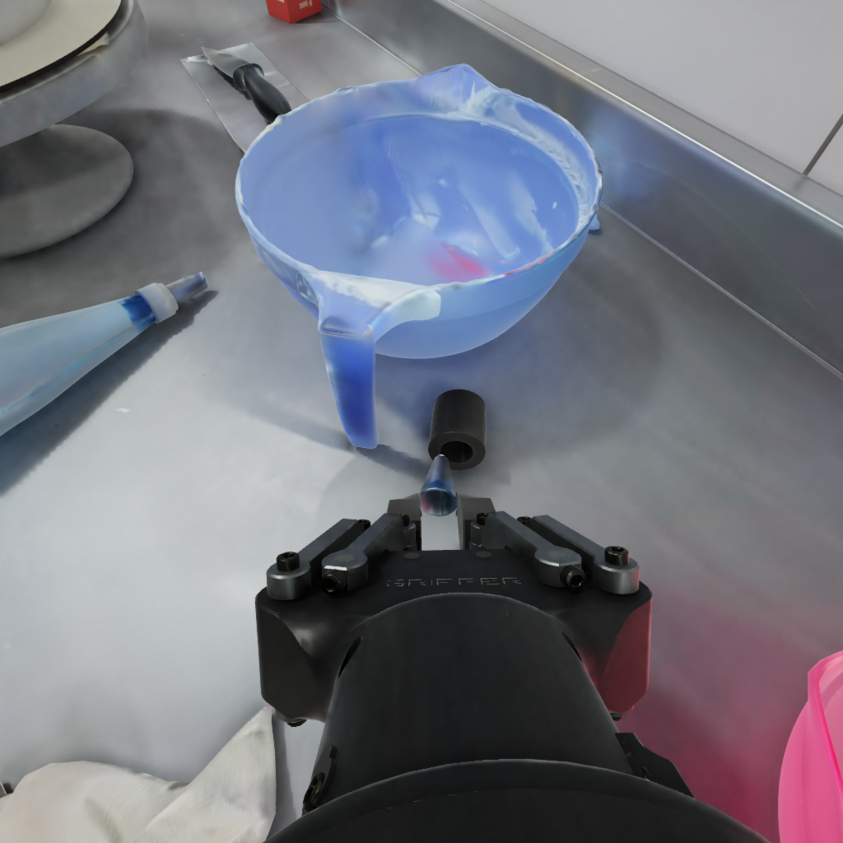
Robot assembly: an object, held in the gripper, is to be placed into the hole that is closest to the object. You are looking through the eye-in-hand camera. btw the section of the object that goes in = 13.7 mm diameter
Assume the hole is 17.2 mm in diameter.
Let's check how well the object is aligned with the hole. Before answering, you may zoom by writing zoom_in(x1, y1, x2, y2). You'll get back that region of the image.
zoom_in(390, 390, 520, 520)
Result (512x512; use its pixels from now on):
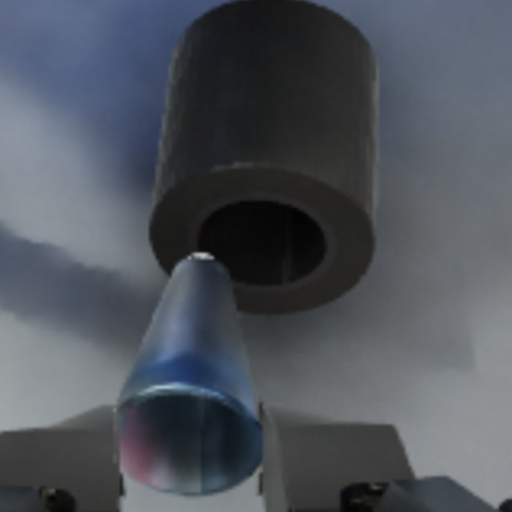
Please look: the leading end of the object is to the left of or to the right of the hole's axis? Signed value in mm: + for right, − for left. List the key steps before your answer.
Leading end at [202, 264], hole at [261, 243]
Gap along the axis ≈ 10.5 mm
Pushed straight in, it lands at [208, 203]
Its miss has a component of 56.4 px left
Scale that way ≈ 7.58 px/mm
Offset = 56.4 / 7.58 = 7.4 mm
Answer: -7.4
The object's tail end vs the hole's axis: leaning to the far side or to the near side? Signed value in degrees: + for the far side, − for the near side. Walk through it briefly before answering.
Leading end at [202, 264]
30 mm back along its center line: [184, 439]
If it were straight, that would be at [182, 460]
The difference has a component of 20.0 px to the near side
At about 5.04 px/mm, that's 20.0 / 5.04 = 4.0 mm
Its tail end leans asin(4.0 / 30) = 8° that way, so its leading end points to the far side
Answer: -8
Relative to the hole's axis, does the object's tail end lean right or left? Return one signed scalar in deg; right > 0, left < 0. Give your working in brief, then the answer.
Leading end at [202, 264]
30 mm back along its center line: [184, 439]
If it were straight, that would be at [182, 460]
The difference has a component of 1.2 px right
At about 8.66 px/mm, that's 1.2 / 8.66 = 0.1 mm
Its tail end leans asin(0.1 / 30) = 0° that way
Answer: 0
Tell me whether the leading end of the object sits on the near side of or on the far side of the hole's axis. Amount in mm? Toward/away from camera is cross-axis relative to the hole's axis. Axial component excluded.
near side, 6.9 mm
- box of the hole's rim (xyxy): [197, 199, 326, 285]
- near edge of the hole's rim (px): [265, 200]
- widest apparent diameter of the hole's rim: 129 px
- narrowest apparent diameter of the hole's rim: 85 px
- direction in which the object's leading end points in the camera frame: [0.10, -0.61, 0.79]
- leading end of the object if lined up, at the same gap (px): [256, 304]
